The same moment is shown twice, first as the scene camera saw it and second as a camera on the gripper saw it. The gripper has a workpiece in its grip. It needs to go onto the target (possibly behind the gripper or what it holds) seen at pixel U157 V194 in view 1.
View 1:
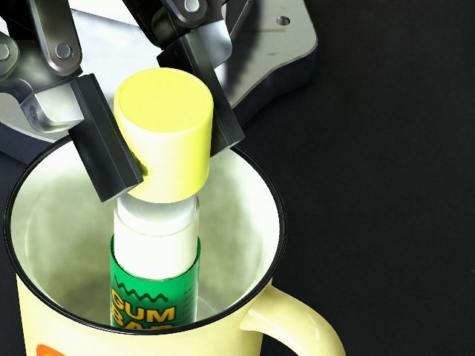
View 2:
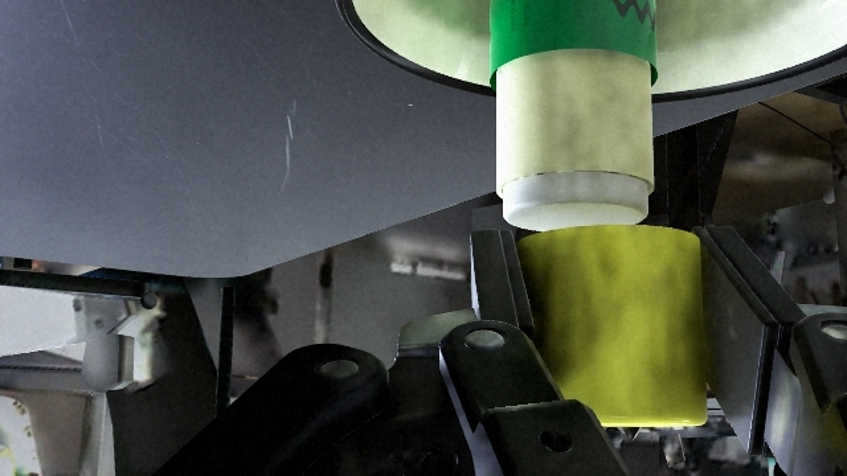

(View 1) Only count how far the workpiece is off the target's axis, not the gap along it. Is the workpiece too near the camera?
No
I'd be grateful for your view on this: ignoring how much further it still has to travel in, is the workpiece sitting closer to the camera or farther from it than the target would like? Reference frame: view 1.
farther
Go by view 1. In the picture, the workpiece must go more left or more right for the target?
More left
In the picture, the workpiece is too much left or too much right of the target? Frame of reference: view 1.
Too much right
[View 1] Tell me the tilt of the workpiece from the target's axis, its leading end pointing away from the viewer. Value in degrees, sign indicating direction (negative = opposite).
0
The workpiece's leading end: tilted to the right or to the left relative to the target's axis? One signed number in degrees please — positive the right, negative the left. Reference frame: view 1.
-1
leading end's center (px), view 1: (160, 167)
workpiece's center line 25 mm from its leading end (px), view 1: (163, 111)
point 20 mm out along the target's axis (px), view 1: (158, 150)
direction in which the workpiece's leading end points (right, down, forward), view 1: [-0.07, 0.68, 0.73]
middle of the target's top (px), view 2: (574, 219)
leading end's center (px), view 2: (605, 243)
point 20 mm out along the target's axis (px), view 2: (576, 334)
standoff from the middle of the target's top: 5.2 mm
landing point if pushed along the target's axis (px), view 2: (605, 213)
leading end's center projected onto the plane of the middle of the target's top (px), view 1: (160, 179)
